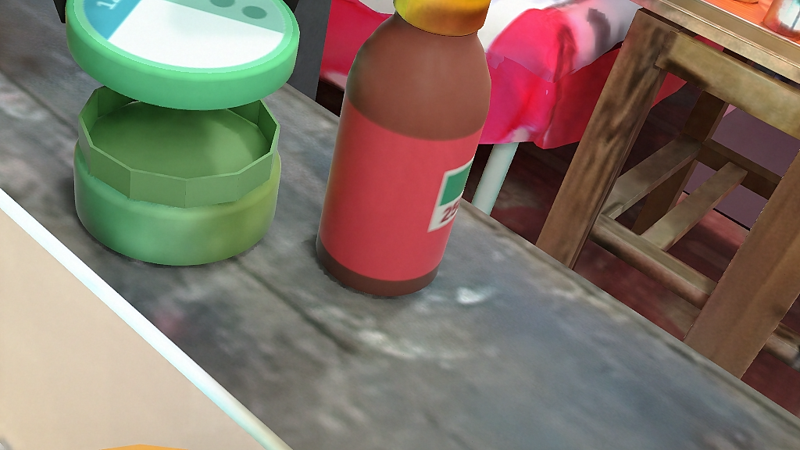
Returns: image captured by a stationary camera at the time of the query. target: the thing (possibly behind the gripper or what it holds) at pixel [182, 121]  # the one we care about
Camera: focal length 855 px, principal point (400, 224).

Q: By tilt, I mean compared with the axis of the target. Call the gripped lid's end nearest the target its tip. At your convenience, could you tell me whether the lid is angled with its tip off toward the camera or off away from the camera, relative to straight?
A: Away
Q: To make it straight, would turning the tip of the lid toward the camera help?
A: Yes
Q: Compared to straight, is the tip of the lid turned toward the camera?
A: No
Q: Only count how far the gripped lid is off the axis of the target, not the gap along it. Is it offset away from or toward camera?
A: Away
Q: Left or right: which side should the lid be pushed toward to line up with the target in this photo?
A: right
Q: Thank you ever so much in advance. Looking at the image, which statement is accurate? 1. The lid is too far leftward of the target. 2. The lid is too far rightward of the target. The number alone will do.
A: 1
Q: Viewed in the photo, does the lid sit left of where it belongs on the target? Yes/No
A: Yes
